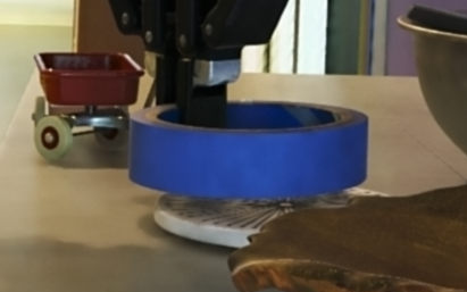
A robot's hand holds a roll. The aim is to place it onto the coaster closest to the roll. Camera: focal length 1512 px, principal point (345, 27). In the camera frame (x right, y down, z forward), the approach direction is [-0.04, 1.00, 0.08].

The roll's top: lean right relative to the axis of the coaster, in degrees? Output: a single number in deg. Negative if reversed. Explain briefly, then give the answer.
Leading end at (248, 175)
20 mm back along its center line: (249, 126)
If it were straight, that would be at (250, 126)
The difference has a component of 1.5 px left
At about 2.51 px/mm, that's 1.5 / 2.51 = 0.6 mm
Its top leans asin(0.6 / 20) = 2° that way, so its leading end points right
=> -2
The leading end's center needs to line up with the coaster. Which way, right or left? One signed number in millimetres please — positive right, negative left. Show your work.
Leading end at (248, 175), coaster at (286, 204)
Gap along the axis ≈ 9.8 mm
Pushed straight on, it lands at (247, 199)
Its miss has a component of 39.2 px left
Scale that way ≈ 2.52 px/mm
Offset = 39.2 / 2.52 = 15.6 mm
=> 15.6
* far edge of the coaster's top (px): (286, 180)
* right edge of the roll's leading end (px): (367, 176)
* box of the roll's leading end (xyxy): [128, 155, 366, 198]
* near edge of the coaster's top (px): (287, 233)
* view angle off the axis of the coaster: 79°
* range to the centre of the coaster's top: 60.3 cm
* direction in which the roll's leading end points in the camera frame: [-0.01, 1.00, 0.08]
